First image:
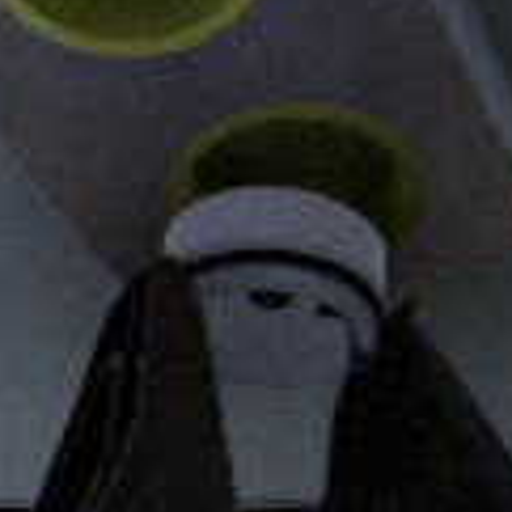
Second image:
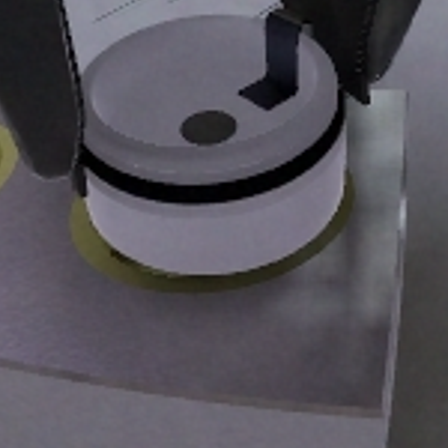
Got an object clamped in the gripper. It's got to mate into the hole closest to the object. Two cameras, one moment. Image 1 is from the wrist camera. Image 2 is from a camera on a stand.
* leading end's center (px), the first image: x=274, y=250
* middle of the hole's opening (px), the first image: x=296, y=199
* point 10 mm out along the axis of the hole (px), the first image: x=298, y=259
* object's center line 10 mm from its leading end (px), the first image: x=269, y=317
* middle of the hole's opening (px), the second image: x=210, y=195
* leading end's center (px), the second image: x=214, y=180
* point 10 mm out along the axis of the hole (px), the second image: x=198, y=119
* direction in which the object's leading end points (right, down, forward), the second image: [0.11, 0.80, 0.59]
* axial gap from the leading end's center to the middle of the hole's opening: 5 mm
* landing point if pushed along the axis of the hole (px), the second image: x=220, y=218
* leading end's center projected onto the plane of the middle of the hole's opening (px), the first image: x=273, y=220
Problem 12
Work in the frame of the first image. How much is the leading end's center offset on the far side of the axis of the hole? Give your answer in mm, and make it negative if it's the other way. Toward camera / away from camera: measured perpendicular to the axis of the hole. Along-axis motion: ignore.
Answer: +4
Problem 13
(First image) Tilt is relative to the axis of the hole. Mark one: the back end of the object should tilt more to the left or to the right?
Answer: right
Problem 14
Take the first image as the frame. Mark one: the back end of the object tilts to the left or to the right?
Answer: left
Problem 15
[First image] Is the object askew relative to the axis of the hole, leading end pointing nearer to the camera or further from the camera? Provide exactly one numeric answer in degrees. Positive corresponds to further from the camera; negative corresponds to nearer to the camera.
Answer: -7
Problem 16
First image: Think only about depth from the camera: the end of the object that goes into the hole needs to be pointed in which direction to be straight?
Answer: Away from the camera
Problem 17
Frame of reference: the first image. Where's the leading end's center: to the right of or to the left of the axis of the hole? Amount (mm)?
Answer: left, 3 mm
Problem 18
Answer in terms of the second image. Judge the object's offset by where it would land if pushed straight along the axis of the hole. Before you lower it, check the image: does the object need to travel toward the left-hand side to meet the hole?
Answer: Yes
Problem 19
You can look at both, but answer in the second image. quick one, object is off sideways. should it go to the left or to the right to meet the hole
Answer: to the left
